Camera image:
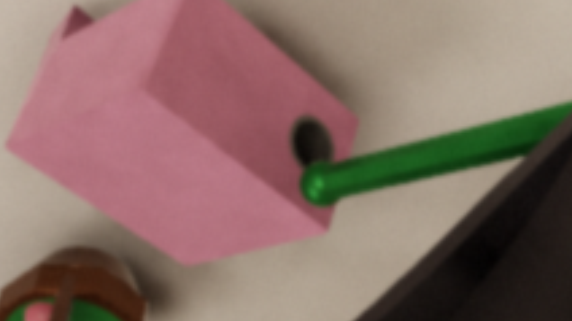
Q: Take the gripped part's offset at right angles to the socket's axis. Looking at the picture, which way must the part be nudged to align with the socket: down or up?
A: Up
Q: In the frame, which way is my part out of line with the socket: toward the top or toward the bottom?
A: bottom
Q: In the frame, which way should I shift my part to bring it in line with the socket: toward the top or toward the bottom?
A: top
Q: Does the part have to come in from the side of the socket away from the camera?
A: No
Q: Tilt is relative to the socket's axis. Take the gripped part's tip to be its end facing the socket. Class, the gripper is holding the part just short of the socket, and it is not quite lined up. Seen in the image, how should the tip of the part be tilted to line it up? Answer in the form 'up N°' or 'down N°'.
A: down 2°
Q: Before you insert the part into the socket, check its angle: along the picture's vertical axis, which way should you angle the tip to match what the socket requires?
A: Down
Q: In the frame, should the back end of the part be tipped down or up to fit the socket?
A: up
